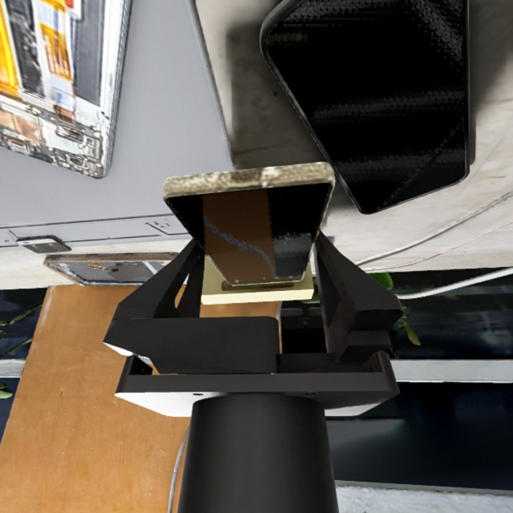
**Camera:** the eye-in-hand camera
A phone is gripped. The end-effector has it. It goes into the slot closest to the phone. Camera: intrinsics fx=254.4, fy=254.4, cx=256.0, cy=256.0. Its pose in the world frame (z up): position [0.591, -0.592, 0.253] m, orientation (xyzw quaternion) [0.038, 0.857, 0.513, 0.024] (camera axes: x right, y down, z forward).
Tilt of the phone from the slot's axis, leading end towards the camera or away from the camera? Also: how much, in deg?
away, 8 deg
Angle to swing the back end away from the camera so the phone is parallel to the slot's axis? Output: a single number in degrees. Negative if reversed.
8
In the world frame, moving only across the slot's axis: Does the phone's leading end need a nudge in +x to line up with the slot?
yes
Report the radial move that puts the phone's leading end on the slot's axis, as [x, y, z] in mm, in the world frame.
[9.2, 0.0, 1.6]
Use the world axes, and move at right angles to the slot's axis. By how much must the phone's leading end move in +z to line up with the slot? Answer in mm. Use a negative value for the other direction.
2
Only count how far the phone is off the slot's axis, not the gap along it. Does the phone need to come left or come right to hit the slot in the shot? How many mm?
Left, 9 mm
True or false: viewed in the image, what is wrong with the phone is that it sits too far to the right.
True
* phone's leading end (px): (265, 279)
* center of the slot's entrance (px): (257, 283)
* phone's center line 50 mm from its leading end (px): (262, 264)
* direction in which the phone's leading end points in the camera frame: [0.08, 0.34, 0.94]
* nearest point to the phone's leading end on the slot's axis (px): (256, 280)
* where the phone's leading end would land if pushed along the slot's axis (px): (266, 282)
